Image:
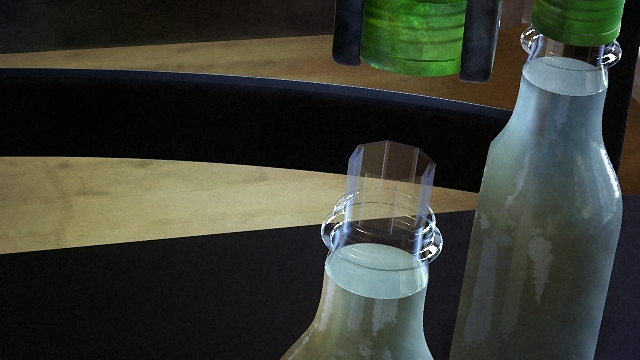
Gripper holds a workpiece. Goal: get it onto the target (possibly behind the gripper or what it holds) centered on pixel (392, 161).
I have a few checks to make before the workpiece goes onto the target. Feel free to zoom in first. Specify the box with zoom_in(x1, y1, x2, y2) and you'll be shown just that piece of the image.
zoom_in(300, 0, 590, 290)
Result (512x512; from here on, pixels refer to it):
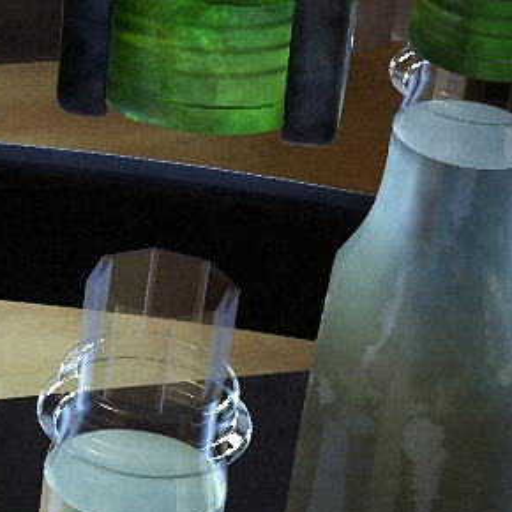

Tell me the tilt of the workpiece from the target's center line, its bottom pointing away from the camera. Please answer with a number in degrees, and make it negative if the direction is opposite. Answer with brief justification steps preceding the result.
If it were straight, the workpiece would be seen about 64° from end-on
It's seen about 74° from end-on
Its top leans 74 - 64 = 10° away from the camera, so its bottom points toward the camera
So: -10

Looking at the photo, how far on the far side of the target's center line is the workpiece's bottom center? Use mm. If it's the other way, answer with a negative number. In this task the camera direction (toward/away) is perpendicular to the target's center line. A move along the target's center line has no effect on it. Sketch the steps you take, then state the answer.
Bottom at (198, 105), target at (163, 284)
Gap along the axis ≈ 26.0 mm
Pushed straight on, it lands at (173, 279)
Its miss has a component of 6.9 px away from the camera
Scale that way ≈ 3.55 px/mm
Offset = 6.9 / 3.55 = 1.9 mm
So: 1.9

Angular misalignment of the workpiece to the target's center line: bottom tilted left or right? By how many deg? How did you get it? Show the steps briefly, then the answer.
Bottom at (198, 105)
10 mm back along its center line: (206, 31)
If it were straight, that would be at (208, 35)
The difference has a component of 2.6 px left
At about 7.74 px/mm, that's 2.6 / 7.74 = 0.3 mm
Its top leans asin(0.3 / 10) = 2° that way, so its bottom points right
So: right, 2 degrees

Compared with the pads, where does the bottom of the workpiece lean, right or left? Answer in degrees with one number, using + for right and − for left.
0

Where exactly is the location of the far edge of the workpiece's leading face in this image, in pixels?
(202, 78)

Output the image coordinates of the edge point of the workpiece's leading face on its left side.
(99, 94)

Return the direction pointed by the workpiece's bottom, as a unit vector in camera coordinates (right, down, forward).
[-0.09, 0.94, 0.34]

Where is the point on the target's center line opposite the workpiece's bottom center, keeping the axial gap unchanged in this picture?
(188, 110)
